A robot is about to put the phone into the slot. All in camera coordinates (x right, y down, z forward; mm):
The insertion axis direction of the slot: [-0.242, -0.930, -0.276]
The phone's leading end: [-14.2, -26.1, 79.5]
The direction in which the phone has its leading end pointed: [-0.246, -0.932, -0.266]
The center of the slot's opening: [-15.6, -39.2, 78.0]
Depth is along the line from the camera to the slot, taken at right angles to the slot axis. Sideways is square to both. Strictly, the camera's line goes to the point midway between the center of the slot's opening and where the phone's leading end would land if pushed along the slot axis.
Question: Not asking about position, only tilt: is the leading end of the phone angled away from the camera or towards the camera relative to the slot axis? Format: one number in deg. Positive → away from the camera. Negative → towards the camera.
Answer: 1
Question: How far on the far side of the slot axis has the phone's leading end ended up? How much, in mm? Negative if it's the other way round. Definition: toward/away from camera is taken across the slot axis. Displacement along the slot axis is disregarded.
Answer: -2
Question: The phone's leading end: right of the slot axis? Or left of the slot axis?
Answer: left
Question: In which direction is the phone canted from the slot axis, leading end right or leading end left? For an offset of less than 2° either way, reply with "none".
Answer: none
